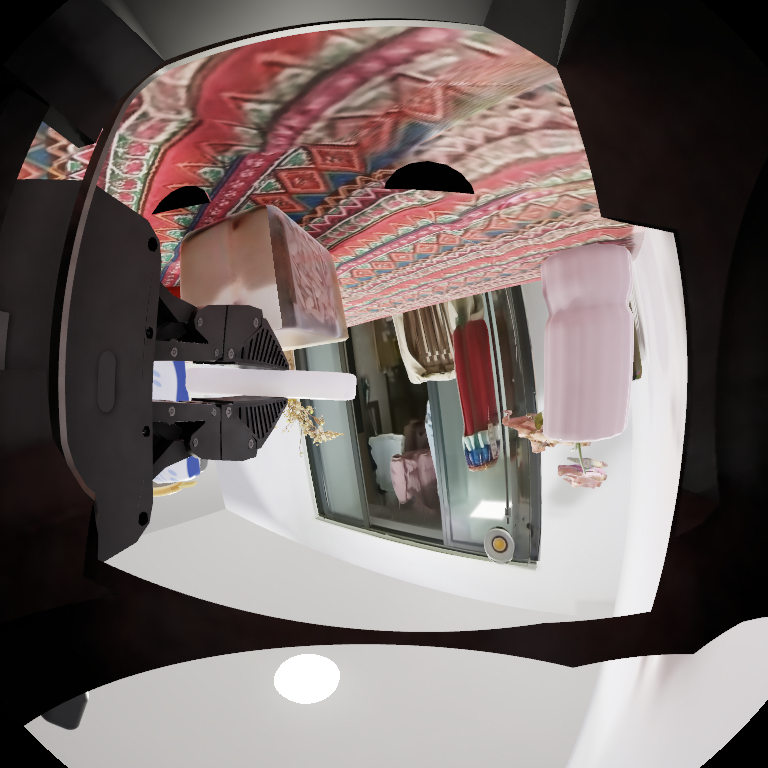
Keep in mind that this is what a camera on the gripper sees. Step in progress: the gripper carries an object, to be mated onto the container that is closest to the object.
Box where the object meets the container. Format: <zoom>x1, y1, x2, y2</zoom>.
<zoom>50, 170, 390, 510</zoom>
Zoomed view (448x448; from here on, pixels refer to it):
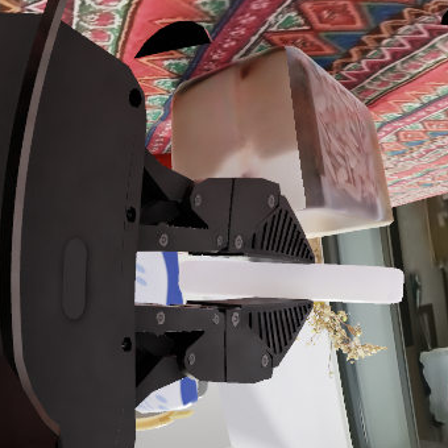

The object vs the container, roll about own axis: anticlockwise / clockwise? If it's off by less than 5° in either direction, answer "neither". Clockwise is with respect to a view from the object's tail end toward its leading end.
clockwise

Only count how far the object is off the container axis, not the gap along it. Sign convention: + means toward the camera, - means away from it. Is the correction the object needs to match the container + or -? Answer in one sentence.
The correction is -.

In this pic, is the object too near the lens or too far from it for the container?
Too near

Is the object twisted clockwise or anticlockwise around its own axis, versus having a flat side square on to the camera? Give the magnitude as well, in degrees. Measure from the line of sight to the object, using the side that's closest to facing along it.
anticlockwise, 12°

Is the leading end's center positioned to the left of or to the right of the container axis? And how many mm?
left, 2.7 mm

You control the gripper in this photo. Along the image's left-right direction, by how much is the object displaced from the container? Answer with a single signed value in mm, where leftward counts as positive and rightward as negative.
+2.7 mm

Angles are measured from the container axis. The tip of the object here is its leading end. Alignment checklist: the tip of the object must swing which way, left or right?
left

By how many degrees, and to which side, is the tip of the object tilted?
10° to the right
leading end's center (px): [299, 269]
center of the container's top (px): [298, 228]
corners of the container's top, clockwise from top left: [171, 237], [312, 204], [397, 224], [290, 242]
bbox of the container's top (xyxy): [171, 204, 397, 242]
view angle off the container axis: 83°
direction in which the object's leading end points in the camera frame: [0.03, -1.00, 0.03]
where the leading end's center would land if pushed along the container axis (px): [293, 224]
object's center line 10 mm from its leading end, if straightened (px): [300, 284]
